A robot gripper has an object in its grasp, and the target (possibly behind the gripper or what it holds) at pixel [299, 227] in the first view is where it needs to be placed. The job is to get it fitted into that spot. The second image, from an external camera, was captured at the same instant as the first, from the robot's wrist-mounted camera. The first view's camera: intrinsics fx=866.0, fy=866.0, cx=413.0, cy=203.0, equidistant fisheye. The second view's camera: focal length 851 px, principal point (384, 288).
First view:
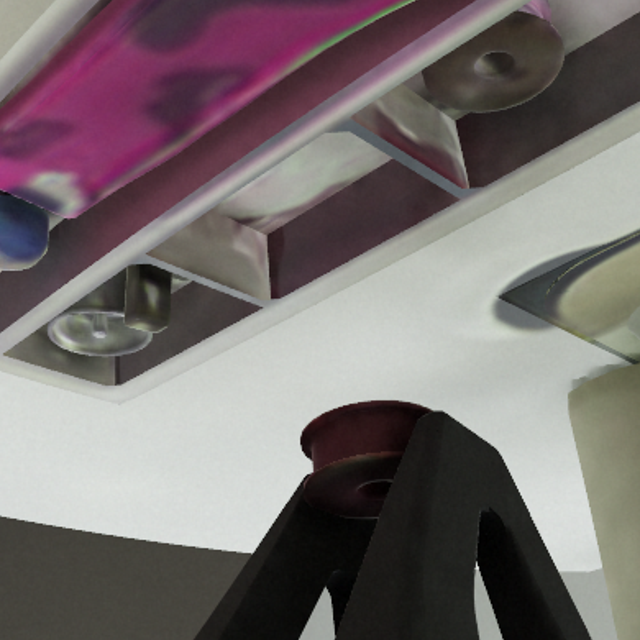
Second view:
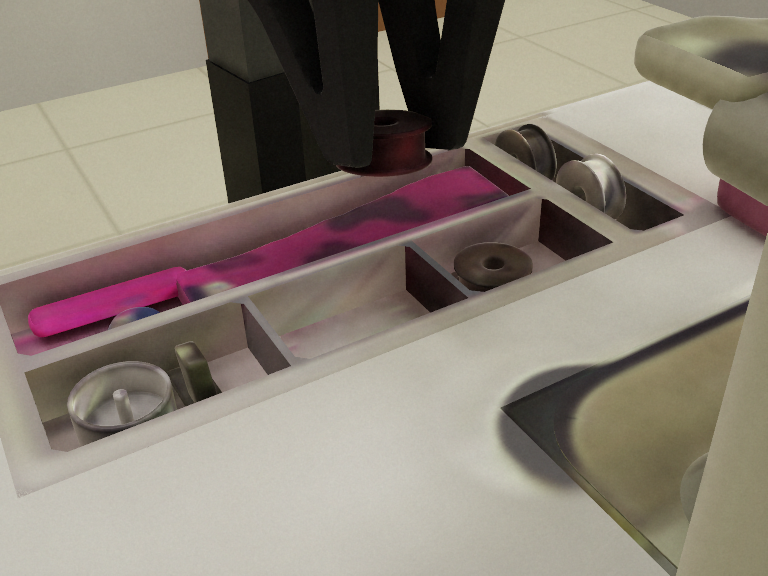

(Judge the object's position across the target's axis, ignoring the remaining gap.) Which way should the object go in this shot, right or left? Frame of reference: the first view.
It should go left.
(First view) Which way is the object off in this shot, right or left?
It's off to the right.
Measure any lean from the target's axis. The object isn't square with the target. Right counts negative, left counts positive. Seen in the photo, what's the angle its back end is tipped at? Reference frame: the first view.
2°
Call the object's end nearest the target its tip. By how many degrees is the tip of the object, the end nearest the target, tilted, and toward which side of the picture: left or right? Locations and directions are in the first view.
2° to the right
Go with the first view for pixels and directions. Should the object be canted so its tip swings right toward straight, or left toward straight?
Left
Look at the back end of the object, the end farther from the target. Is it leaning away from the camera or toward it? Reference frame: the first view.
Toward it
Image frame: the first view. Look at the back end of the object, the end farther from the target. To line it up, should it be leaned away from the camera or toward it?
Away
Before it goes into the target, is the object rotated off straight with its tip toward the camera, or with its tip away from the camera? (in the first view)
It's rotated with its tip away from the camera.
